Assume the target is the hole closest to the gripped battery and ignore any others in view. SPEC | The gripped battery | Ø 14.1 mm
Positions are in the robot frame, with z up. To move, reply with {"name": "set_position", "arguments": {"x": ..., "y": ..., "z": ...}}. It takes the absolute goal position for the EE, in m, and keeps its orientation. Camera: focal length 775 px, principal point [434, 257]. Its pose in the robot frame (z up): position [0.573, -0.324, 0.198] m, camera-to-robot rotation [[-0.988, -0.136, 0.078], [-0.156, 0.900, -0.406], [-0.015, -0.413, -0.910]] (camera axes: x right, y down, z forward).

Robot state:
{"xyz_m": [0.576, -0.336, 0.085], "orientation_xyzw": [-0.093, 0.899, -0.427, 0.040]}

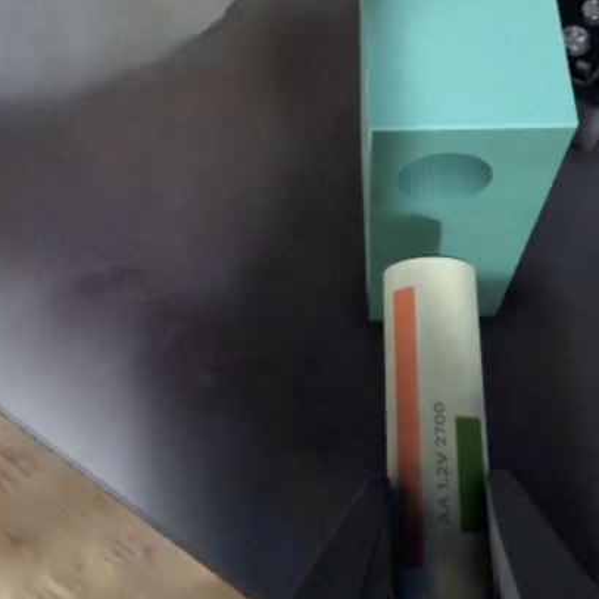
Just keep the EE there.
{"name": "set_position", "arguments": {"x": 0.576, "y": -0.336, "z": 0.085}}
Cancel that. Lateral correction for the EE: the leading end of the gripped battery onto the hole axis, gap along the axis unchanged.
{"name": "set_position", "arguments": {"x": 0.572, "y": -0.337, "z": 0.073}}
